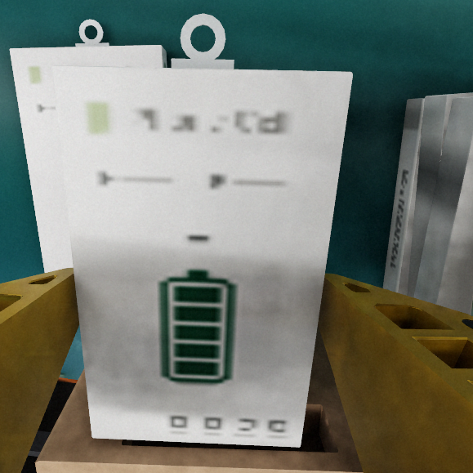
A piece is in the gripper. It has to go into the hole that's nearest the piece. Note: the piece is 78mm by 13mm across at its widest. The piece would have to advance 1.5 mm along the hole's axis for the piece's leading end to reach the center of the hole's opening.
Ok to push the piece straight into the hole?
No. Move the piece 12.3 mm right. Then push it straight in.

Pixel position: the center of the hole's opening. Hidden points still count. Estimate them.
(227, 423)

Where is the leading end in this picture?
(196, 422)

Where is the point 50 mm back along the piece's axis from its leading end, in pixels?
(198, 316)

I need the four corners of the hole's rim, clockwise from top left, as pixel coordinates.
(134, 399), (321, 404), (339, 452), (120, 445)

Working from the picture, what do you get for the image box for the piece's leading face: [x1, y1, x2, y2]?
[91, 399, 301, 448]

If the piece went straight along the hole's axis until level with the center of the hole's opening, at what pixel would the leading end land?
(196, 425)

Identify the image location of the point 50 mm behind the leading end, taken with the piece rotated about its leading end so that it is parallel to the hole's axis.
(194, 312)
